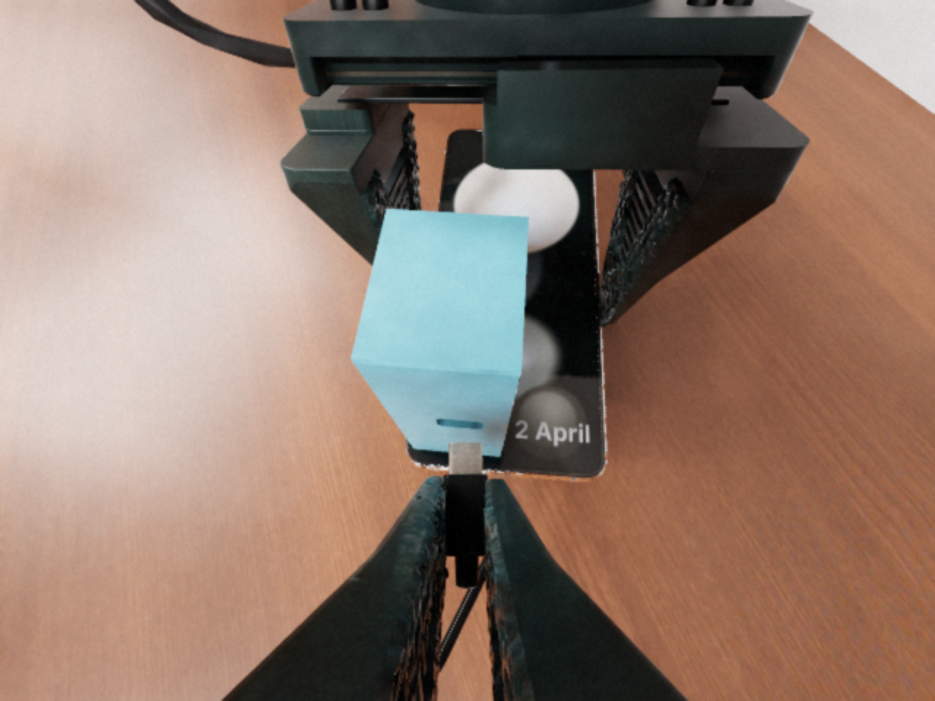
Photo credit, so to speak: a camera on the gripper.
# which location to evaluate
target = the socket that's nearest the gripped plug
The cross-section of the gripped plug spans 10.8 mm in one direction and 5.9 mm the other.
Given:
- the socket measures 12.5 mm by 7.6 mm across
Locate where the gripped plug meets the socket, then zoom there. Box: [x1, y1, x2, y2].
[380, 390, 620, 630]
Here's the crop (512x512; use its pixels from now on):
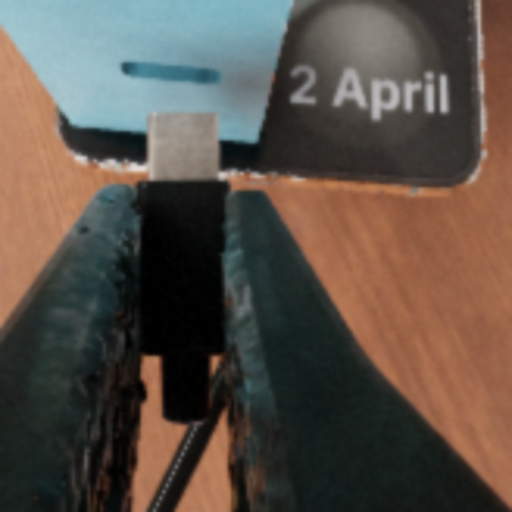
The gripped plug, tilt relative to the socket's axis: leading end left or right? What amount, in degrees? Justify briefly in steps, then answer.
Leading end at [182, 113]
30 mm back along its center line: [186, 403]
If it were straight, that would be at [152, 407]
The difference has a component of 33.5 px right
At about 9.66 px/mm, that's 33.5 / 9.66 = 3.5 mm
Its rear end leans asin(3.5 / 30) = 7° that way, so its leading end points left
So: Left, 7°
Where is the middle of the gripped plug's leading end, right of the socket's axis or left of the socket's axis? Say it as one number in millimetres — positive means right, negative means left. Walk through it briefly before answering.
Leading end at [182, 113], socket at [170, 73]
Gap along the axis ≈ 5.9 mm
Pushed straight in, it lands at [187, 63]
Its miss has a component of 15.7 px right
Scale that way ≈ 8.23 px/mm
Offset = 15.7 / 8.23 = 1.9 mm
So: 1.9
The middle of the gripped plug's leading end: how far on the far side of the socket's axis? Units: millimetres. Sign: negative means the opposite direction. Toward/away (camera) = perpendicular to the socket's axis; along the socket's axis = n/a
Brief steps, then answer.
Leading end at [182, 113], socket at [170, 73]
Gap along the axis ≈ 5.9 mm
Pushed straight in, it lands at [187, 63]
Its miss has a component of 11.4 px toward the camera
Scale that way ≈ 2.13 px/mm
Offset = 11.4 / 2.13 = 5.4 mm
So: -5.4
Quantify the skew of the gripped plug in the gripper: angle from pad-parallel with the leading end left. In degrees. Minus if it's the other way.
0
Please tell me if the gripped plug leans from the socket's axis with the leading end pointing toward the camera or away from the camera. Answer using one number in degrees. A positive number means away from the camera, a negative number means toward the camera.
-7
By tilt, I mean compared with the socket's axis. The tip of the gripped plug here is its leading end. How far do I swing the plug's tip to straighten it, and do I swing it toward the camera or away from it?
7°, away from the camera
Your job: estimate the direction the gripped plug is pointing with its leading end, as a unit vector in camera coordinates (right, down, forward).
[-0.01, -0.95, 0.31]
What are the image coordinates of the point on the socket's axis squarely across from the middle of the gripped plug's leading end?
[165, 120]
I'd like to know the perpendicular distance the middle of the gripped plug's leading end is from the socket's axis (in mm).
5.7 mm
